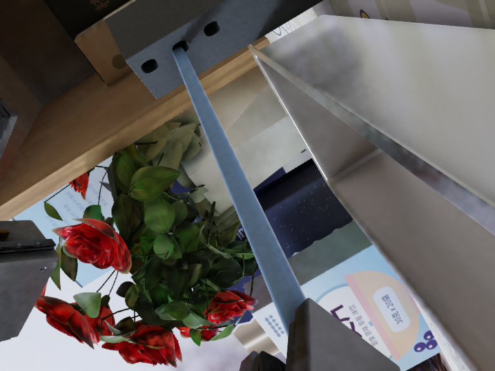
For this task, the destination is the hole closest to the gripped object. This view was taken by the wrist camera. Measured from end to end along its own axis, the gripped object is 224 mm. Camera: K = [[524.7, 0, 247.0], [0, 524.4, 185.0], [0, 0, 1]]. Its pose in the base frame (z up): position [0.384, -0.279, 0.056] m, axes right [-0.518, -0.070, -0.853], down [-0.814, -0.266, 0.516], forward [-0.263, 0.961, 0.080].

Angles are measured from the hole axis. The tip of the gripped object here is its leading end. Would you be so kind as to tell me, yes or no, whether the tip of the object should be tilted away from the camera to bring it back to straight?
No
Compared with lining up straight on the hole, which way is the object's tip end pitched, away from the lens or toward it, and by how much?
Away from the lens, 23°
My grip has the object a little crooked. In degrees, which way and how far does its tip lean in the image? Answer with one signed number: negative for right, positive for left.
-2°
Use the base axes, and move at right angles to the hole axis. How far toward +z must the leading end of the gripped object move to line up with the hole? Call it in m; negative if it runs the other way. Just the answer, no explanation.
-0.0018
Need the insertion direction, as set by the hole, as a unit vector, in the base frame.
[0.76, 0.65, 0.00]
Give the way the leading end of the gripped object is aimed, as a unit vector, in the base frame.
[0.44, 0.90, -0.01]
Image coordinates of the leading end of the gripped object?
[178, 52]
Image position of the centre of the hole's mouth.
[180, 47]
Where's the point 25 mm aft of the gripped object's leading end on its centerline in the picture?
[190, 79]
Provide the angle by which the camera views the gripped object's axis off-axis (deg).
26°
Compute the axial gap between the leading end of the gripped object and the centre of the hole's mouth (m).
0.0016 m
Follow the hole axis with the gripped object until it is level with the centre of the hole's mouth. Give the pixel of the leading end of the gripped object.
[177, 49]
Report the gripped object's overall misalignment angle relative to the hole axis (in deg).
23°
